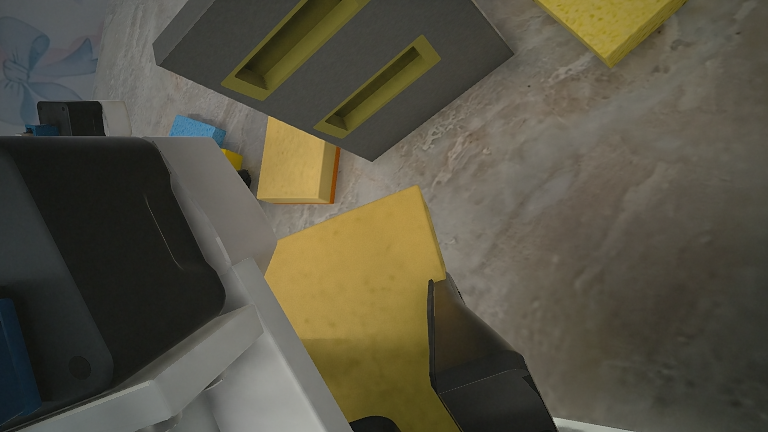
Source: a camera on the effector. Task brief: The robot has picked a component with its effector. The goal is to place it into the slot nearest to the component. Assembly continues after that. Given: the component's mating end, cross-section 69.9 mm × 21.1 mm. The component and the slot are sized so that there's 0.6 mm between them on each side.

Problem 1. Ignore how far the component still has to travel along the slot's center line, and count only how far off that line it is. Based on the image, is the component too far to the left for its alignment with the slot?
Yes
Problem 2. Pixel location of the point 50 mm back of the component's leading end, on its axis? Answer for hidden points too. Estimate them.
[374, 345]
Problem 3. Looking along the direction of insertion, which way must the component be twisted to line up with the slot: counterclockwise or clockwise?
counterclockwise
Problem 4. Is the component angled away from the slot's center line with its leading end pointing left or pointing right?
Right
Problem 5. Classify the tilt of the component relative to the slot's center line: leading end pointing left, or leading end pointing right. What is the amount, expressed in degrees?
Right, 6°
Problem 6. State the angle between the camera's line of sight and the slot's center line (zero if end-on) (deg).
43°
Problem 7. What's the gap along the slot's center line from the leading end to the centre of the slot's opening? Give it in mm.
102.7 mm
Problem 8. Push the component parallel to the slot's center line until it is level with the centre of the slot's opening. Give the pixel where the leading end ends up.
[283, 48]
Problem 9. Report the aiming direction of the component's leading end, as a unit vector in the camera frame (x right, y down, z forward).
[-0.24, -0.88, 0.42]
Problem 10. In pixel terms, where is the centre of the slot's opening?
[296, 40]
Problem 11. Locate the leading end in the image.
[345, 223]
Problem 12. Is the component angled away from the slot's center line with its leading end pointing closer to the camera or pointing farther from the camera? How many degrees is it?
Closer, 1°
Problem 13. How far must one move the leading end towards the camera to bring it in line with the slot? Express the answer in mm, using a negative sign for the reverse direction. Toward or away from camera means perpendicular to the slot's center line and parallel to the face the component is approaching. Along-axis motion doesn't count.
2.3
